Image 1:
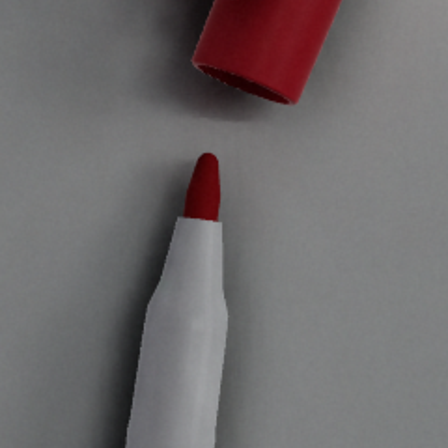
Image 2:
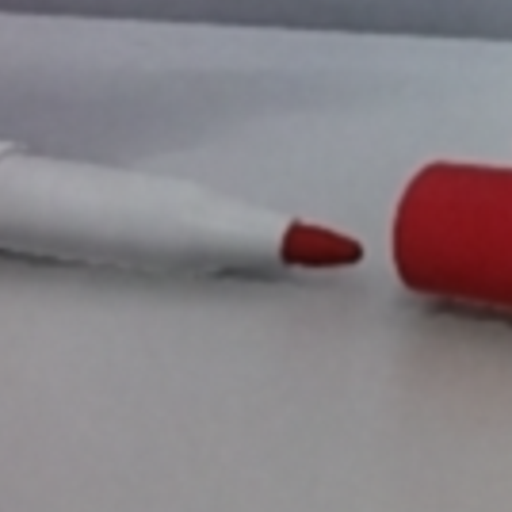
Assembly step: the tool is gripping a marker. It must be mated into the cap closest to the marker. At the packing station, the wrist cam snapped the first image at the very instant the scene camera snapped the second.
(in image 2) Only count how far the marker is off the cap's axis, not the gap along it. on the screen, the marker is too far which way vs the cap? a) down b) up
a
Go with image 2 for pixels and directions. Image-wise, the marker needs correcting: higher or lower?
Higher
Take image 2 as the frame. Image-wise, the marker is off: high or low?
Low
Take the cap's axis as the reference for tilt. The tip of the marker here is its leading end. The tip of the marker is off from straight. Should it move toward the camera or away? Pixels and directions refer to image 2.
toward
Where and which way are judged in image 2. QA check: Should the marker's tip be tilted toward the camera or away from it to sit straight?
The tip should be tilted 15° toward the camera.
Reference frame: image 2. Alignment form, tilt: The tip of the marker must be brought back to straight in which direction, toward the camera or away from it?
The tip must be brought back 15° toward the camera.
